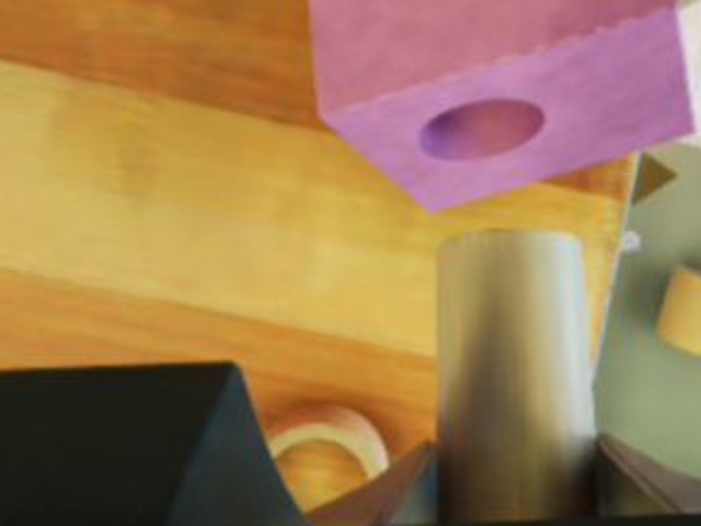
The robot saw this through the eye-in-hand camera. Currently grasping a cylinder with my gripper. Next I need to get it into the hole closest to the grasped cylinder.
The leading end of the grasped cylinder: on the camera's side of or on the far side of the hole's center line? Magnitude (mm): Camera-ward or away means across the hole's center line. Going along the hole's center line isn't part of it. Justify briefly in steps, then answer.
Leading end at (508, 243), hole at (481, 131)
Gap along the axis ≈ 31.2 mm
Pushed straight in, it lands at (480, 107)
Its miss has a component of 23.5 px towards the camera
Scale that way ≈ 1.97 px/mm
Offset = 23.5 / 1.97 = 11.9 mm
Final answer: Camera's side, 11.9 mm
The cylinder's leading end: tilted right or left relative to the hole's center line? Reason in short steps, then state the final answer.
Leading end at (508, 243)
30 mm back along its center line: (514, 407)
If it were straight, that would be at (541, 402)
The difference has a component of 28.0 px left
At about 5.48 px/mm, that's 28.0 / 5.48 = 5.1 mm
Its rear end leans asin(5.1 / 30) = 10° that way, so its leading end points right
Final answer: Right
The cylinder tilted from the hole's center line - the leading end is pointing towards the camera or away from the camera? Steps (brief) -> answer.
If it were straight, the cylinder would be seen about 72° from end-on
It's seen about 78° from end-on
Its rear end leans 78 - 72 = 6° away from the camera, so its leading end points towards the camera
Final answer: Towards
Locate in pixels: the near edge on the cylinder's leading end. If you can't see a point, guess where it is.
(504, 227)
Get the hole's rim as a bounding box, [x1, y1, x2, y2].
[417, 98, 544, 160]
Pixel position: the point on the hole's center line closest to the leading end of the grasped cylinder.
(508, 261)
